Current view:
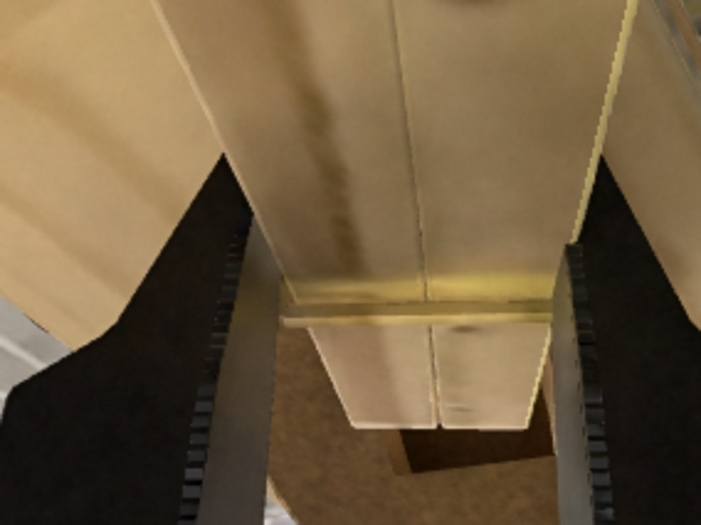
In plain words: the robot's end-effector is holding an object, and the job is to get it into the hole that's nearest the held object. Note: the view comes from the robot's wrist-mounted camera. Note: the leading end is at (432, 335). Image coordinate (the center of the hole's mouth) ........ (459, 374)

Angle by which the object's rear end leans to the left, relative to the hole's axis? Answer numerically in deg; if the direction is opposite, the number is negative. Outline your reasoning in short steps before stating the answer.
Leading end at (432, 335)
50 mm back along its center line: (418, 185)
If it were straight, that would be at (382, 191)
The difference has a component of 35.1 px to the right
At about 10.8 px/mm, that's 35.1 / 10.8 = 3.2 mm
Its rear end leans asin(3.2 / 50) = 4° that way, so its leading end points to the left
Answer: -4
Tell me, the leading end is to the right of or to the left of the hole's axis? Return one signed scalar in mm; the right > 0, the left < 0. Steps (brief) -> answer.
Leading end at (432, 335), hole at (459, 374)
Gap along the axis ≈ 15.6 mm
Pushed straight in, it lands at (442, 363)
Its miss has a component of 17.2 px to the left
Scale that way ≈ 6.69 px/mm
Offset = 17.2 / 6.69 = 2.6 mm
Answer: -2.6
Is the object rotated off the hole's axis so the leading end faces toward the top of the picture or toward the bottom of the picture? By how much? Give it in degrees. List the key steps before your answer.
Leading end at (432, 335)
50 mm back along its center line: (418, 185)
If it were straight, that would be at (382, 191)
The difference has a component of 5.9 px toward the top of the picture
At about 10.01 px/mm, that's 5.9 / 10.01 = 0.6 mm
Its rear end leans asin(0.6 / 50) = 1° that way, so its leading end points toward the bottom of the picture
Answer: Down, 1°
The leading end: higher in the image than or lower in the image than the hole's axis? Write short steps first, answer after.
Leading end at (432, 335), hole at (459, 374)
Gap along the axis ≈ 15.6 mm
Pushed straight in, it lands at (442, 363)
Its miss has a component of 11.2 px toward the top of the picture
Scale that way ≈ 6.52 px/mm
Offset = 11.2 / 6.52 = 1.7 mm
Answer: Higher
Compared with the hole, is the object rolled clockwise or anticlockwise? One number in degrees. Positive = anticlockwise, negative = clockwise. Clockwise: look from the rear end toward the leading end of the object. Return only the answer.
-7
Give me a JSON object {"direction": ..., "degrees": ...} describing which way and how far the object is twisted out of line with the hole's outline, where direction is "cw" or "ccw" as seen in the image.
{"direction": "cw", "degrees": 7}
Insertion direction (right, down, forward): [0.08, 0.30, 0.95]
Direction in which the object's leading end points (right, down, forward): [0.01, 0.32, 0.95]
